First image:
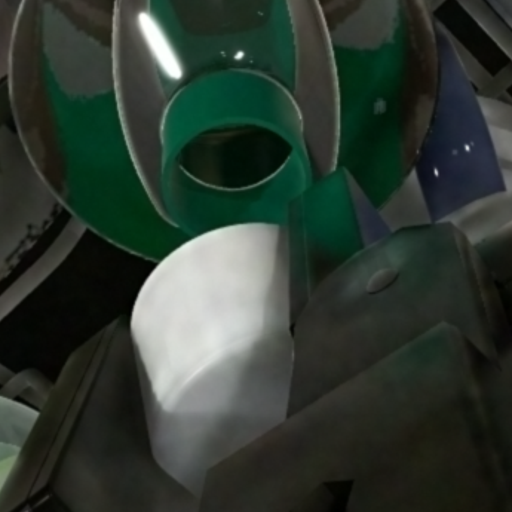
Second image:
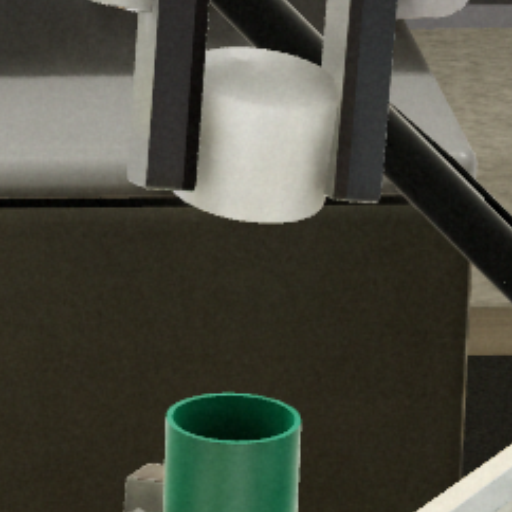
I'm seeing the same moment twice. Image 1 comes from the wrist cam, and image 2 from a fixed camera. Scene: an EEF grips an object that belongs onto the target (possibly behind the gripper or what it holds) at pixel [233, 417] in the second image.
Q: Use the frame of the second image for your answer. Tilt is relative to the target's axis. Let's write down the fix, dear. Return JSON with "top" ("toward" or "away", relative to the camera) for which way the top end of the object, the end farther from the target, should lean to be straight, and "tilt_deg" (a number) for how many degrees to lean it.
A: {"top": "away", "tilt_deg": 5}
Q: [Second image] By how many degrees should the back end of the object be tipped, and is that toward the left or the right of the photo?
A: 7°, toward the left.
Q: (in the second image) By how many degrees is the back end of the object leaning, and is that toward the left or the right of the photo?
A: 7°, toward the right.
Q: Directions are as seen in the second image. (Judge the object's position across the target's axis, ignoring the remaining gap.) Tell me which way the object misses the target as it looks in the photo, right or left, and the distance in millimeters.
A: Right, 0.9 millimeters
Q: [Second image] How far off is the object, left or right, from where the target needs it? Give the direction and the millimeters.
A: 0.9 mm right
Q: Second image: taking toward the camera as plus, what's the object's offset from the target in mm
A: -3.0 mm
